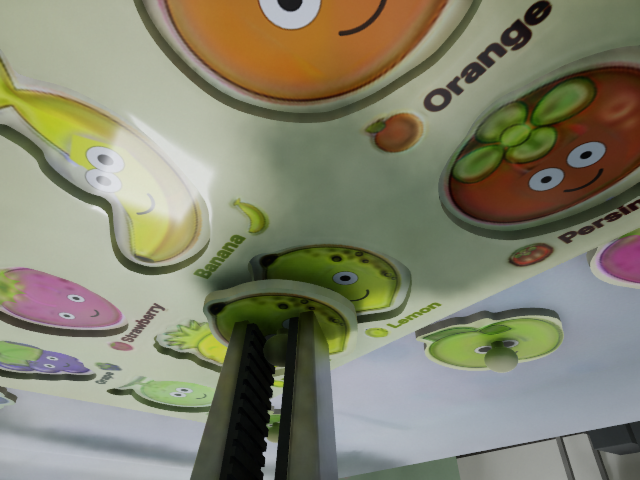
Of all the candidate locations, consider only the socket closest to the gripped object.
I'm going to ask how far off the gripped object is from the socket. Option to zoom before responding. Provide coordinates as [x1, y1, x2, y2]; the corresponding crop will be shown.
[120, 40, 490, 410]
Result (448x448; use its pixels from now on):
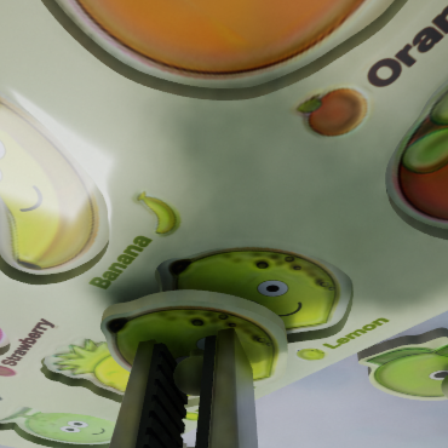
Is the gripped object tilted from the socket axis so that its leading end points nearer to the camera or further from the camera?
Further
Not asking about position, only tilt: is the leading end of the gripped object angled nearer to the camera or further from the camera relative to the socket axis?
Further
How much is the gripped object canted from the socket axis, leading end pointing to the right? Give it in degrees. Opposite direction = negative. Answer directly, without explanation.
0
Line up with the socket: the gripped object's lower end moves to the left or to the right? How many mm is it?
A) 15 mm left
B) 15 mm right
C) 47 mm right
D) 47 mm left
B
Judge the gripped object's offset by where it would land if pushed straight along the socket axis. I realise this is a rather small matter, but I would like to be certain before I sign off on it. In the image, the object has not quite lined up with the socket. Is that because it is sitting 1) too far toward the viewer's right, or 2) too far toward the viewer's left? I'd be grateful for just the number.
2
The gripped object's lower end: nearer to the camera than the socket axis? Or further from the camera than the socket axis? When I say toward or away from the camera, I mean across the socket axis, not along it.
Further
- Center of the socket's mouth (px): [256, 301]
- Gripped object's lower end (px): [199, 342]
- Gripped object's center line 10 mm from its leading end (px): [197, 374]
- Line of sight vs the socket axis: 59°
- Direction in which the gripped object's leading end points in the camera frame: [0.00, -0.75, 0.66]
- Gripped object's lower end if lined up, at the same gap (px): [256, 319]
